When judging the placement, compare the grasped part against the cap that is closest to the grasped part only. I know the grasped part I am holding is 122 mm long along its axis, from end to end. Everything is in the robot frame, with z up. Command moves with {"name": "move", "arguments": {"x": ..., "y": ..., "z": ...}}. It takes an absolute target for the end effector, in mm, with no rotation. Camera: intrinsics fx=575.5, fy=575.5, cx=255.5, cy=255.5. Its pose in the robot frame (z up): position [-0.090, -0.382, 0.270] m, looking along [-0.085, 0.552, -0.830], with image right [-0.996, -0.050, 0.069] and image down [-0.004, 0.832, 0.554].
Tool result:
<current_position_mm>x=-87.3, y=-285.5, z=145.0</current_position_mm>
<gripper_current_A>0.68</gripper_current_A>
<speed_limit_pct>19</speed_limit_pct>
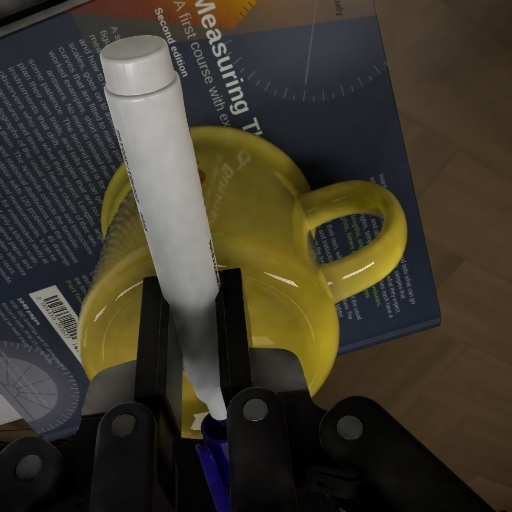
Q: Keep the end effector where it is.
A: {"name": "move", "arguments": {"x": -87.3, "y": -285.5, "z": 145.0}}

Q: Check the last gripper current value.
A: 0.68 A

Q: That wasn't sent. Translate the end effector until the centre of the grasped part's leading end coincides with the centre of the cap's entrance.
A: {"name": "move", "arguments": {"x": -87.2, "y": -277.6, "z": 138.3}}
